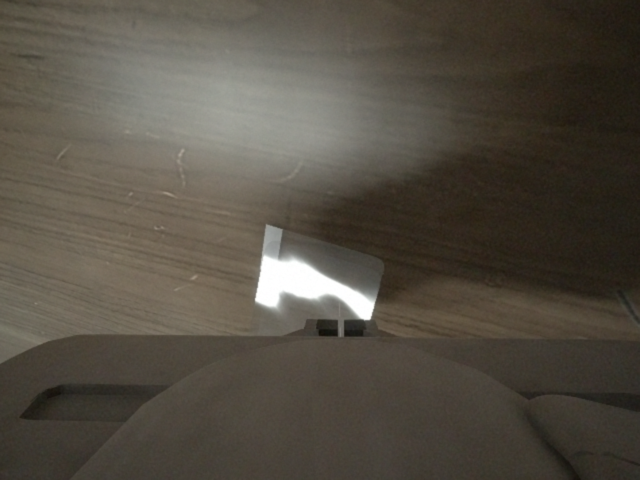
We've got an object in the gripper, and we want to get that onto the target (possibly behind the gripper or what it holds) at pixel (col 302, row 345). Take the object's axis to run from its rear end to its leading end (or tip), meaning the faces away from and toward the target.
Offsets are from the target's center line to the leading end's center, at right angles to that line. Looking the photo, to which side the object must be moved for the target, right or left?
Left
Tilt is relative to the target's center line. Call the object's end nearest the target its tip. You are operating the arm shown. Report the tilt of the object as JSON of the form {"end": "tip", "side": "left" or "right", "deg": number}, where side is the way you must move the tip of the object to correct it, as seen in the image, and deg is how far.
{"end": "tip", "side": "left", "deg": 4}
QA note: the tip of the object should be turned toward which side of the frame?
Left
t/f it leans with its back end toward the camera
true
